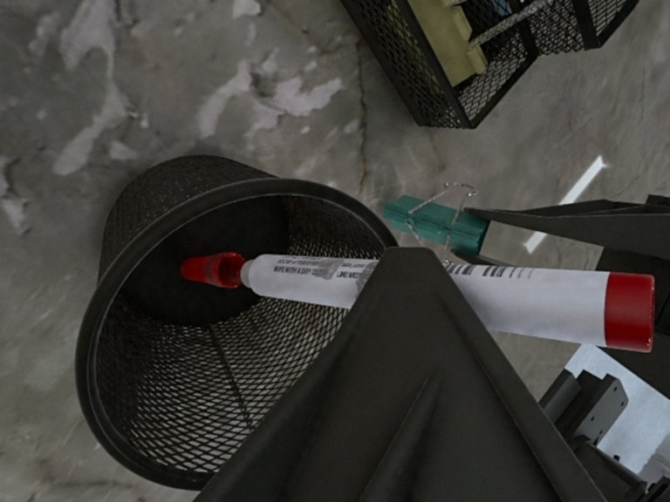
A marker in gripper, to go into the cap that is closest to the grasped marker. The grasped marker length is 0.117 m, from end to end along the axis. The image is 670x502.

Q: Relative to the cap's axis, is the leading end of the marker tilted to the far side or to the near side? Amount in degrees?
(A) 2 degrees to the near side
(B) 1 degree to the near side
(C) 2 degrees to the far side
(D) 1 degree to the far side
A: A
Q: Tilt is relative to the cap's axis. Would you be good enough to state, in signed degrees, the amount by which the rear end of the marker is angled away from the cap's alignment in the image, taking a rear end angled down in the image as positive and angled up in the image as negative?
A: +2°
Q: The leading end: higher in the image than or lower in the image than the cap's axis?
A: Lower
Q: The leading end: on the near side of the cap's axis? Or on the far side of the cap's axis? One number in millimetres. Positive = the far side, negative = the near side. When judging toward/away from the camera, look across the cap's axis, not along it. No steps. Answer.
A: -5.5
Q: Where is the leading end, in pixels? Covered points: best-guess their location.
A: (238,272)
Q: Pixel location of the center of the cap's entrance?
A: (232,270)
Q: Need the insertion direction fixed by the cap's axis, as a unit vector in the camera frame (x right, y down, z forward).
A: [-0.74, 0.02, 0.67]
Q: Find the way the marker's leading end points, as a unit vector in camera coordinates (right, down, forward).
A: [-0.76, -0.02, 0.65]
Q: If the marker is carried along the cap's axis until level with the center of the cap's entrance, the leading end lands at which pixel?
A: (219,271)
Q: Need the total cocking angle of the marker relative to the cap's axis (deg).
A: 3
